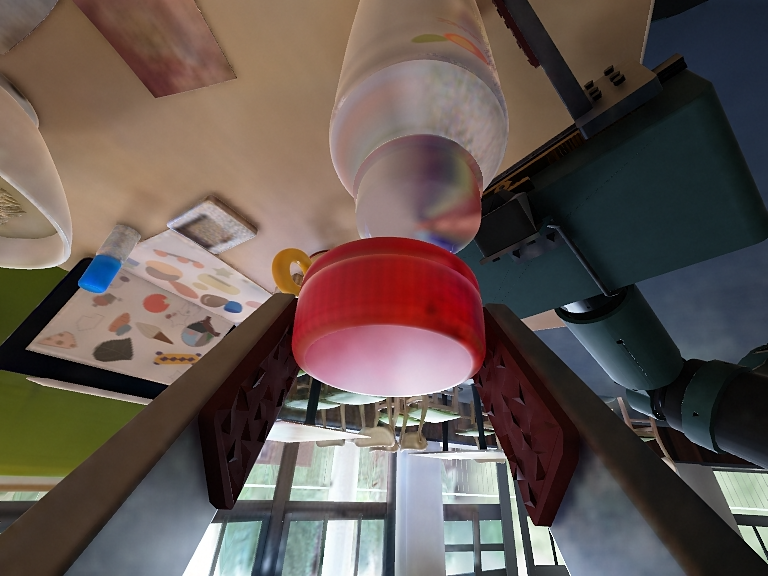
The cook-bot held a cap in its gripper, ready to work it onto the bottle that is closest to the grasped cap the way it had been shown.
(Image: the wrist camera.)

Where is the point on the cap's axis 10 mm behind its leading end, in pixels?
(388, 336)
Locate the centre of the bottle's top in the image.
(417, 226)
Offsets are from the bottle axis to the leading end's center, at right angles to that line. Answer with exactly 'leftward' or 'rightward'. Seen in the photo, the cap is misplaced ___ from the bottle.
leftward
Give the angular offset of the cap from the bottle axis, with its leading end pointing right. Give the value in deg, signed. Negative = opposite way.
-1
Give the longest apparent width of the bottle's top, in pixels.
126
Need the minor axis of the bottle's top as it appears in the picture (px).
89
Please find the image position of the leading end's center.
(389, 299)
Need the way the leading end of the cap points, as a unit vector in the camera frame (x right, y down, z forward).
[0.04, -0.79, 0.62]
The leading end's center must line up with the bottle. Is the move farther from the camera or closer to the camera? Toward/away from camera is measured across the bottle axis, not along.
farther
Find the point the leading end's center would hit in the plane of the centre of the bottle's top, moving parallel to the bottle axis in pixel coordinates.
(393, 220)
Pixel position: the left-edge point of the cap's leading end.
(305, 299)
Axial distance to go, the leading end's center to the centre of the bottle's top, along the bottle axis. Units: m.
0.0259 m
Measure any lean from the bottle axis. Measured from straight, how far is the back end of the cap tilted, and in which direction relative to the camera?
6°, toward the camera
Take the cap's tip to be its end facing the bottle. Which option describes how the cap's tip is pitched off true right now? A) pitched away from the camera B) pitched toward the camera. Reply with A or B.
A
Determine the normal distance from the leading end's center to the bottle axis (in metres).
0.0073
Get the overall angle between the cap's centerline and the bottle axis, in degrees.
6
